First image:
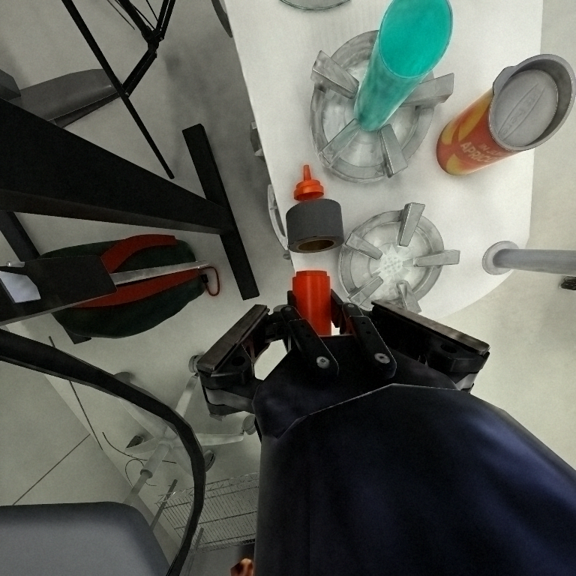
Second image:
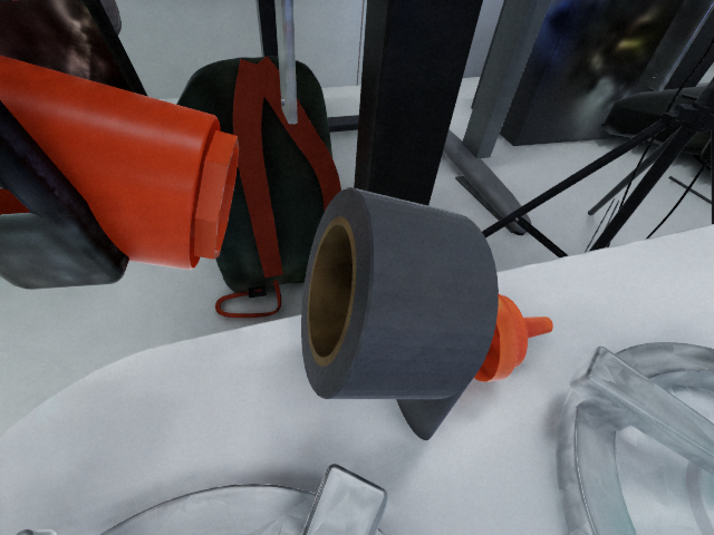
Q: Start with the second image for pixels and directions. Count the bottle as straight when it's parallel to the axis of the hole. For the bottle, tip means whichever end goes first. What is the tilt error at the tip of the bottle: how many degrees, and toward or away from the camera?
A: 4.6° toward the camera
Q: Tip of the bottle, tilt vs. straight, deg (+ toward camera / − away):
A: 4.6°
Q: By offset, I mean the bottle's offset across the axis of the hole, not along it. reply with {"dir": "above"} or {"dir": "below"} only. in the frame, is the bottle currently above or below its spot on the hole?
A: {"dir": "above"}
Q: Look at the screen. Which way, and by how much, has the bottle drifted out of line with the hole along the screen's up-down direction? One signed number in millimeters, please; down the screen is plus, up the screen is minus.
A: -18.7 mm
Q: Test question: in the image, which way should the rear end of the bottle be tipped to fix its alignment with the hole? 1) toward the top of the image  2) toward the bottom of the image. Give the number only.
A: 2
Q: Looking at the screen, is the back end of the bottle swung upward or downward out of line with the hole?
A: upward
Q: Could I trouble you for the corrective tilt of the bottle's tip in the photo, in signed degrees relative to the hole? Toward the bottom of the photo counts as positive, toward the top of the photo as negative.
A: -2.2°
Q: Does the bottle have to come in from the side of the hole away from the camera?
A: No
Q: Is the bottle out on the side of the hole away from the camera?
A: No
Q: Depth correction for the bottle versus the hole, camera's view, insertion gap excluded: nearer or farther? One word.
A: farther
